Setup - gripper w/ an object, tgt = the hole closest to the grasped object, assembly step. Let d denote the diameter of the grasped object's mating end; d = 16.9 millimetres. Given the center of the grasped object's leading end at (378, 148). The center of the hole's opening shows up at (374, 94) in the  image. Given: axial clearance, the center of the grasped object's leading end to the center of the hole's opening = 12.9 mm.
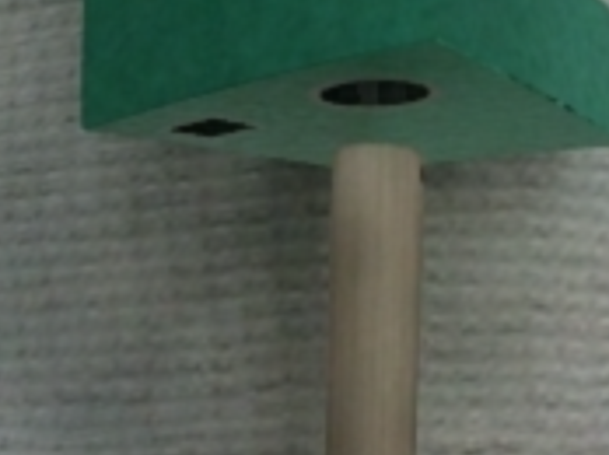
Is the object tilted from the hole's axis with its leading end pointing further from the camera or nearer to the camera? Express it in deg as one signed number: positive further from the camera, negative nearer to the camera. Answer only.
-0.2

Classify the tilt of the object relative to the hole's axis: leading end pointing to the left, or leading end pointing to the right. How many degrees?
3.2° right

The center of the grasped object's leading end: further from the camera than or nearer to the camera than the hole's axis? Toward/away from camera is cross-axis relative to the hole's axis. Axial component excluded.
nearer

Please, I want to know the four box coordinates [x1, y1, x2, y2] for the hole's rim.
[319, 80, 429, 106]

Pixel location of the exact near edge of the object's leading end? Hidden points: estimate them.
(378, 140)

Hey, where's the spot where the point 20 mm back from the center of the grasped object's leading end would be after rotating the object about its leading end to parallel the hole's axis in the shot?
(382, 255)

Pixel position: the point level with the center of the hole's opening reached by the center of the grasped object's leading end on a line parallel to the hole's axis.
(376, 81)

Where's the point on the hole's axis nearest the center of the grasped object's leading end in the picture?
(376, 157)
